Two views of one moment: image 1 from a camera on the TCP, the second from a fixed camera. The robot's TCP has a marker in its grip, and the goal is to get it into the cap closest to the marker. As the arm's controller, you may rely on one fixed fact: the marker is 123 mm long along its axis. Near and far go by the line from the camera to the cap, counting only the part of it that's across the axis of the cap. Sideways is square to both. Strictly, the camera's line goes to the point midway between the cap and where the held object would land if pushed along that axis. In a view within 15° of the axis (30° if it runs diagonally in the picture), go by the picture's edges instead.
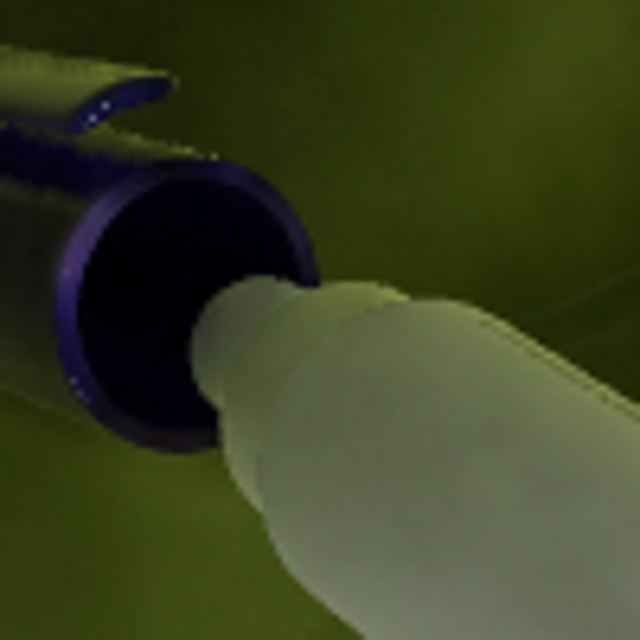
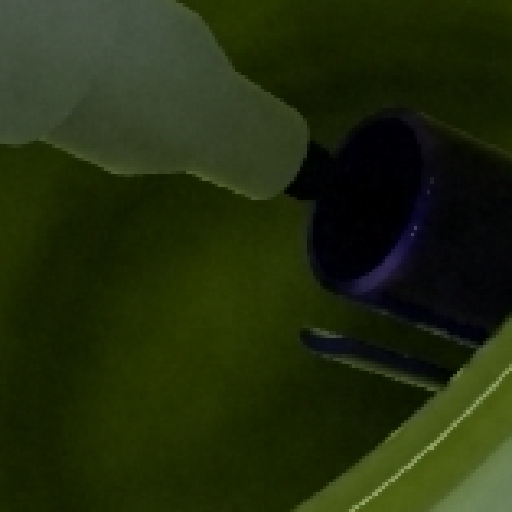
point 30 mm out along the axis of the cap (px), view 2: (26, 57)
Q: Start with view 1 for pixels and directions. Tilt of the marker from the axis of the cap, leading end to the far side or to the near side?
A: far side
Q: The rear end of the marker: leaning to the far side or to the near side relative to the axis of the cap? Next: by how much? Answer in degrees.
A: near side, 5°
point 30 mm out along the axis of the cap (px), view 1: (478, 399)
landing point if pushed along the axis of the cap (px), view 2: (366, 199)
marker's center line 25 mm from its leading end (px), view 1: (385, 441)
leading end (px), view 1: (209, 311)
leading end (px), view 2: (342, 189)
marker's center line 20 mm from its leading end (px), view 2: (145, 88)
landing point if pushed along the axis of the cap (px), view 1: (189, 305)
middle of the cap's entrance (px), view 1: (191, 305)
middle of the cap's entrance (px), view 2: (365, 199)
